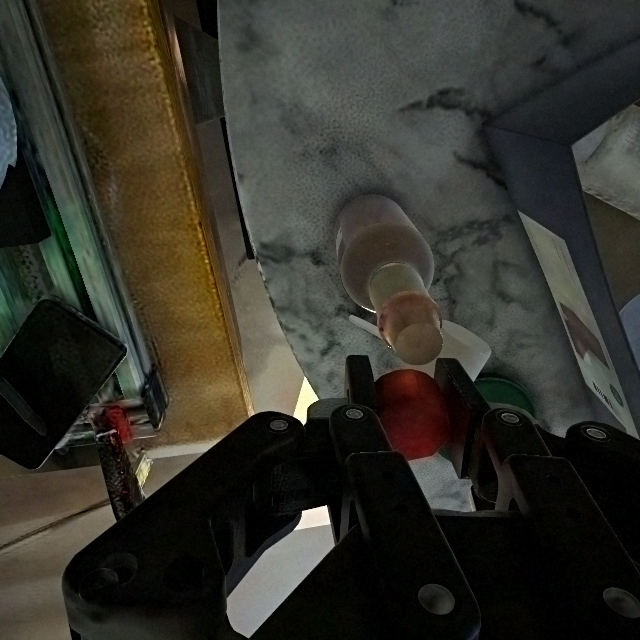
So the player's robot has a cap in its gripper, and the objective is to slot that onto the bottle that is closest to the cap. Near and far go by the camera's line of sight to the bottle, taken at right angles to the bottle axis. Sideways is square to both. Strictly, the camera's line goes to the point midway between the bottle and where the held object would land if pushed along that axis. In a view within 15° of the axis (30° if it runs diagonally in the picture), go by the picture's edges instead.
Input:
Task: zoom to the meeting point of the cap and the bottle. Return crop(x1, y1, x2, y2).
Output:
crop(310, 280, 490, 460)
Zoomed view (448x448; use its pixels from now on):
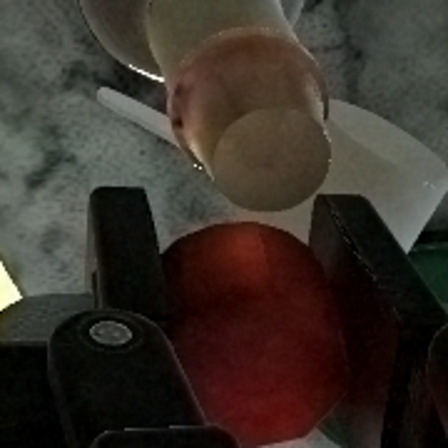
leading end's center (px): (232, 299)
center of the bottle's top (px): (271, 161)
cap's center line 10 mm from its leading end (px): (243, 352)
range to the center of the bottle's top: 19.3 cm
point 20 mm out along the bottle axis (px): (299, 228)
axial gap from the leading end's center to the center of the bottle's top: 32.4 mm
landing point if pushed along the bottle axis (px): (197, 180)
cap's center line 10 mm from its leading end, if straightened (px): (245, 345)
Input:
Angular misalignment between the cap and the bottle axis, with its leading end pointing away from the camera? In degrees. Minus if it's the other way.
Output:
-5.7
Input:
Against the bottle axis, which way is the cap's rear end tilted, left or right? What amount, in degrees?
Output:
left, 3.1°
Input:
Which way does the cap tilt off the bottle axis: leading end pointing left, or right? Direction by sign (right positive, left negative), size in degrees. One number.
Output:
3.1
